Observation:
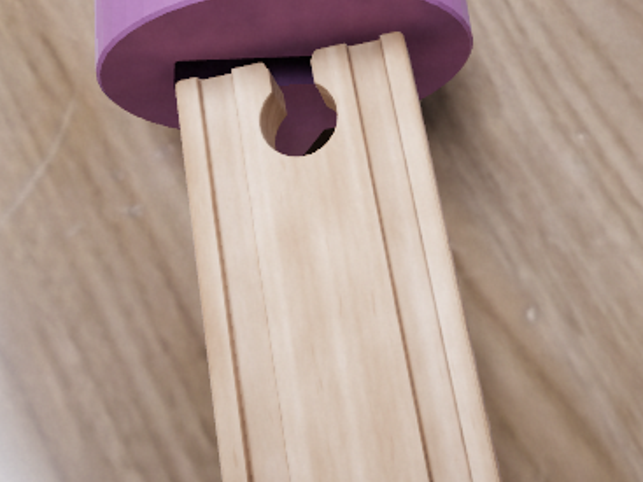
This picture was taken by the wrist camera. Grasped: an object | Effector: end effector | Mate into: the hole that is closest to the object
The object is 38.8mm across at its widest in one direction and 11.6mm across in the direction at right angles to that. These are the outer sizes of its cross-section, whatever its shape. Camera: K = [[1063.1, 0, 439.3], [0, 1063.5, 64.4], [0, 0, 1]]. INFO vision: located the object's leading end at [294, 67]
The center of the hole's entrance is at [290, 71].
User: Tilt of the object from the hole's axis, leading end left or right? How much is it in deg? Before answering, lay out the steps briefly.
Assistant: Leading end at [294, 67]
50 mm back along its center line: [344, 362]
If it were straight, that would be at [324, 366]
The difference has a component of 20.4 px right
At about 6.63 px/mm, that's 20.4 / 6.63 = 3.1 mm
Its tail end leans asin(3.1 / 50) = 4° that way, so its leading end points left
=> Left, 4°

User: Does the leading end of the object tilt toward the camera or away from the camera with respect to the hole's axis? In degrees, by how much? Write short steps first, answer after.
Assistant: Leading end at [294, 67]
50 mm back along its center line: [344, 362]
If it were straight, that would be at [324, 366]
The difference has a component of 1.1 px toward the camera
At about 0.93 px/mm, that's 1.1 / 0.93 = 1.2 mm
Its tail end leans asin(1.2 / 50) = 1° that way, so its leading end points away from the camera
=> Away, 1°

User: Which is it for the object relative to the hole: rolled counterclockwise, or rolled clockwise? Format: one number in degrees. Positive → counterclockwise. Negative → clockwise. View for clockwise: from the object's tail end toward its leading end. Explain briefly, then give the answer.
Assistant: Across its leading end, its midline runs from [183, 92] to [405, 42]
Matched to the hole, that would run from [178, 78] to [404, 57]
So it's rolled about 18° counterclockwise
=> 18

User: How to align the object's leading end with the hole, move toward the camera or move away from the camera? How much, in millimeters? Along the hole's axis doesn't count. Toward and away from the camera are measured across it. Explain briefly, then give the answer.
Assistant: Leading end at [294, 67], hole at [290, 71]
Gap along the axis ≈ 1.6 mm
Pushed straight in, it lands at [293, 58]
Its miss has a component of 12.0 px toward the camera
Scale that way ≈ 2.31 px/mm
Offset = 12.0 / 2.31 = 5.2 mm
=> Away, 5.2 mm

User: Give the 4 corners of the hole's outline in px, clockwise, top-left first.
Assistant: [174, 61], [407, 52], [393, 80], [173, 90]

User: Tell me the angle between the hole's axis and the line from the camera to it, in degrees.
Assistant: 67°

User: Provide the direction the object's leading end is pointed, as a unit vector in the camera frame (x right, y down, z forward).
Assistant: [-0.21, -0.89, 0.40]

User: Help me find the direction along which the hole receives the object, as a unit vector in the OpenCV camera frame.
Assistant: [-0.14, -0.91, 0.38]

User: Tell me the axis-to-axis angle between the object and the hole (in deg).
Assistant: 4°
